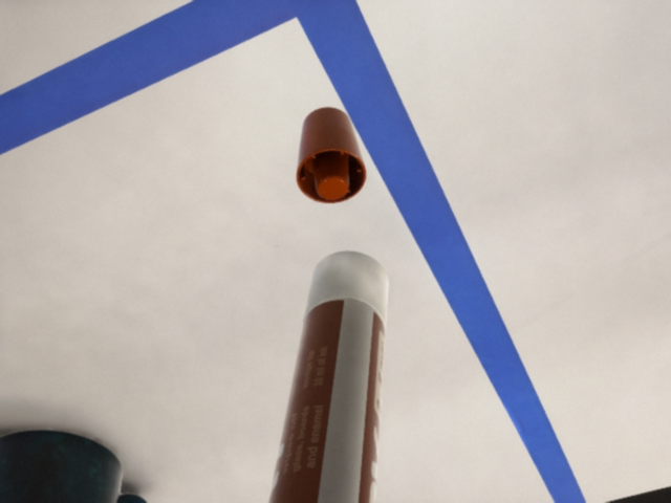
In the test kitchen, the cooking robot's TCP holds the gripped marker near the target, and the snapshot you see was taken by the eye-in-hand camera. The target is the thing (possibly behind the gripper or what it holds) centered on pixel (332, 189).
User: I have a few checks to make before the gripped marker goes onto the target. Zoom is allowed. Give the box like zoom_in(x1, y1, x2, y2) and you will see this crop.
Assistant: zoom_in(140, 140, 470, 470)
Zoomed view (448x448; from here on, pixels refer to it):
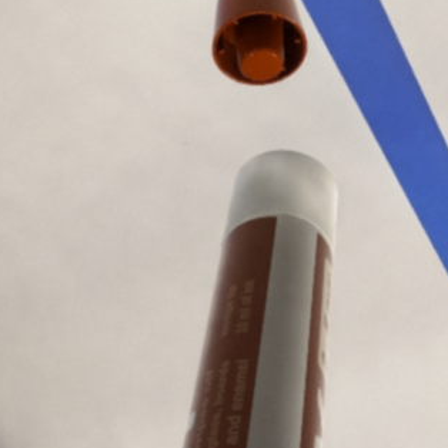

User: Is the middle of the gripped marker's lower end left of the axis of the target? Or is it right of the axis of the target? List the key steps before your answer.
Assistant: Leading end at (285, 191), target at (261, 66)
Gap along the axis ≈ 35.6 mm
Pushed straight on, it lands at (272, 57)
Its miss has a component of 11.6 px right
Scale that way ≈ 5.11 px/mm
Offset = 11.6 / 5.11 = 2.3 mm
Answer: Right

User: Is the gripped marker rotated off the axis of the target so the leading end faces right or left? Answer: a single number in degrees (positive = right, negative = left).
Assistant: 8

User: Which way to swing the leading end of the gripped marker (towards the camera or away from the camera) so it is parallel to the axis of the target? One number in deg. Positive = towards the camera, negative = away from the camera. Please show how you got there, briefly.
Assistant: If it were straight, the gripped marker would be seen about 47° from end-on
It's seen about 38° from end-on
Its rear end leans 47 - 38 = 9° towards the camera, so its leading end points away from the camera
Answer: 9

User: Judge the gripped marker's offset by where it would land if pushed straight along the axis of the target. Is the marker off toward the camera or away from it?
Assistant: toward

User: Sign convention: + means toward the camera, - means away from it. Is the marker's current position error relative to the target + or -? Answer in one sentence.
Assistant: The error is +.

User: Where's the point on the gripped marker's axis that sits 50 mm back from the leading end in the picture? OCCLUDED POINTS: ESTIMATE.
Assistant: (254, 429)
